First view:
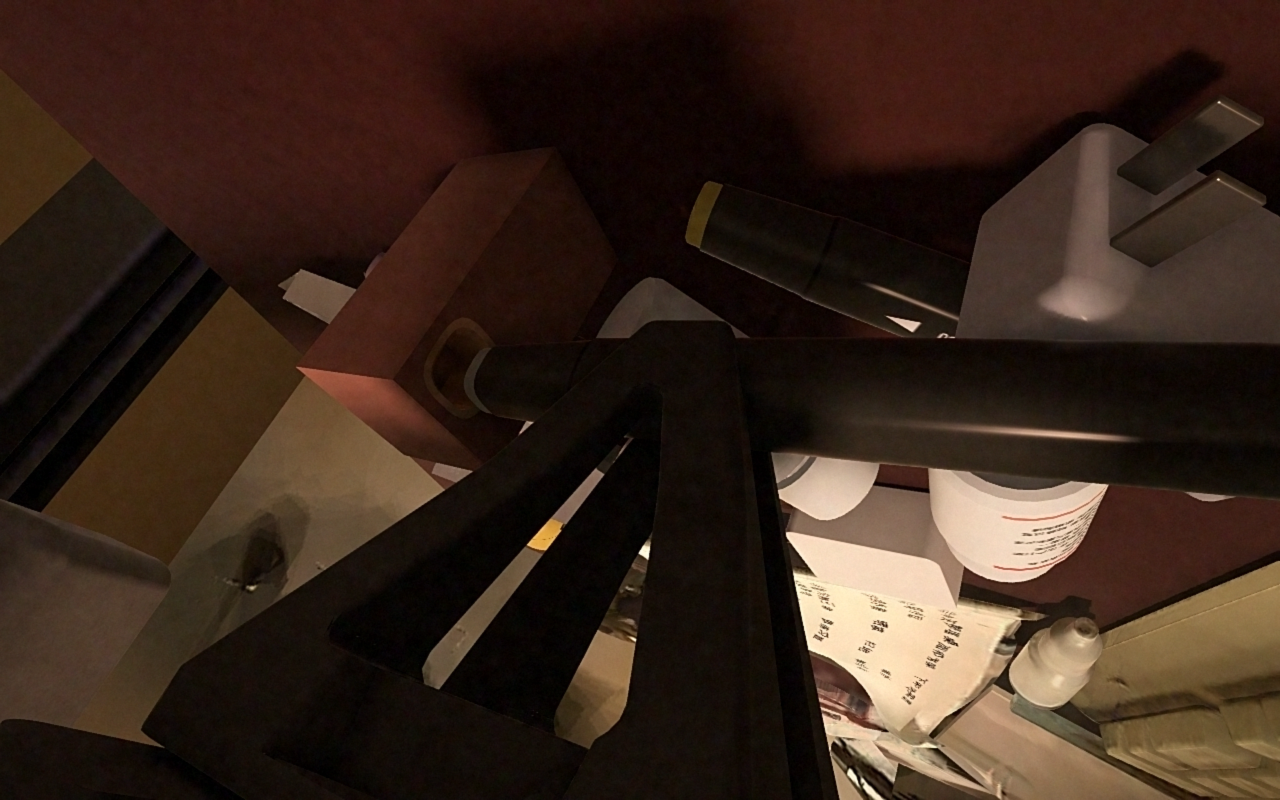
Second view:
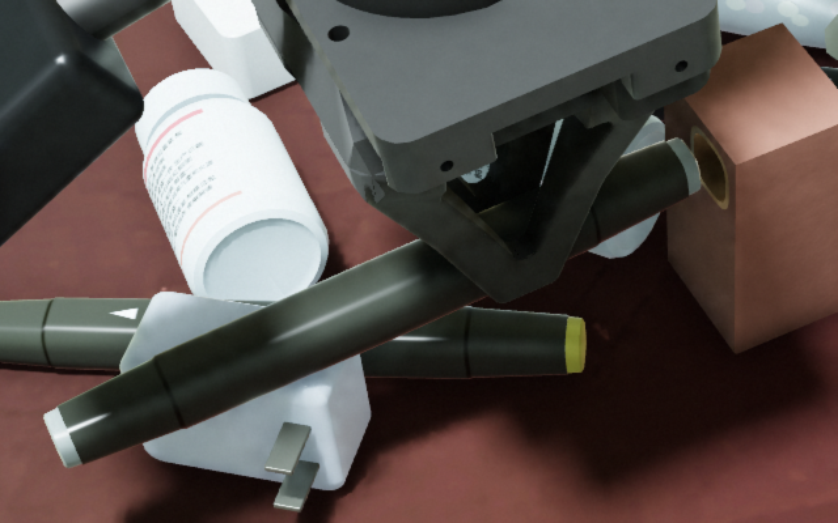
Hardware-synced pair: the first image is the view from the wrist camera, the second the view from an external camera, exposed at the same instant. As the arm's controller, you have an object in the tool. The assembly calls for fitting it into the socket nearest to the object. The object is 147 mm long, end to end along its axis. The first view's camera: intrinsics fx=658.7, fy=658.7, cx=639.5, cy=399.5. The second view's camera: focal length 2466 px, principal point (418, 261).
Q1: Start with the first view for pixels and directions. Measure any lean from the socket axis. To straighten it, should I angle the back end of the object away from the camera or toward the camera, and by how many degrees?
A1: Toward the camera, 3.0 degrees
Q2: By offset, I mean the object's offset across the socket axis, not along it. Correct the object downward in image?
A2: No
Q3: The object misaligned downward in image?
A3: Yes
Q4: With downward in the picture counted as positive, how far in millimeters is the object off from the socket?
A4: +1.8 mm
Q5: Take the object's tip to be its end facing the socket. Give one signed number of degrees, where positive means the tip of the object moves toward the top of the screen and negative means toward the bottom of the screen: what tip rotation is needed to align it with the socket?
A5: 2.9
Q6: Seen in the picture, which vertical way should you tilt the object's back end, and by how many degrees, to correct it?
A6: Down, 2.9°
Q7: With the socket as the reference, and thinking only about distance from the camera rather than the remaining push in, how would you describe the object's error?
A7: Further from the camera than the target
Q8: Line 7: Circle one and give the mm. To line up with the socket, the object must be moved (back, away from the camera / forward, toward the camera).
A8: Forward, toward the camera, 2.6 mm
